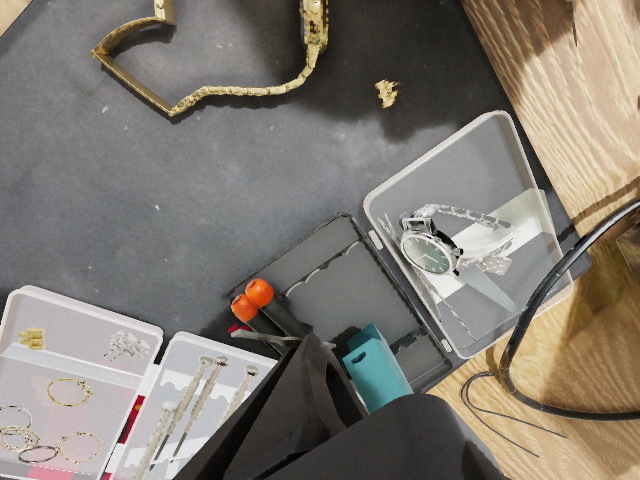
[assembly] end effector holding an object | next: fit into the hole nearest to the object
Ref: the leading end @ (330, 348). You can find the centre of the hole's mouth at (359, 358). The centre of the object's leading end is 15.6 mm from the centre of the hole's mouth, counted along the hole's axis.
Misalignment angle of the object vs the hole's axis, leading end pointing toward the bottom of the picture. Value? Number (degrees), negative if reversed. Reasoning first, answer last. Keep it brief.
Leading end at (330, 348)
50 mm back along its center line: (264, 337)
If it were straight, that would be at (264, 335)
The difference has a component of 1.9 px toward the bottom of the picture
At about 3.2 px/mm, that's 1.9 / 3.2 = 0.6 mm
Its rear end leans asin(0.6 / 50) = 1° that way, so its leading end points toward the top of the picture
Answer: -1
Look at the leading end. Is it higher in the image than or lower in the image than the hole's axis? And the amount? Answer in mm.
Higher, 2.3 mm
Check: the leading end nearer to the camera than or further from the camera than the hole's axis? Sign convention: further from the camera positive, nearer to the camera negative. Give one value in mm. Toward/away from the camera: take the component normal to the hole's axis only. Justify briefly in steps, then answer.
Leading end at (330, 348), hole at (359, 358)
Gap along the axis ≈ 15.6 mm
Pushed straight in, it lands at (344, 350)
Its miss has a component of 15.9 px further from the camera
Scale that way ≈ 1.93 px/mm
Offset = 15.9 / 1.93 = 8.2 mm
Answer: 8.2
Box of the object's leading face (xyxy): [323, 344, 337, 352]
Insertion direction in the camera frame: [0.46, 0.35, 0.82]
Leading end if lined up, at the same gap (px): (346, 356)
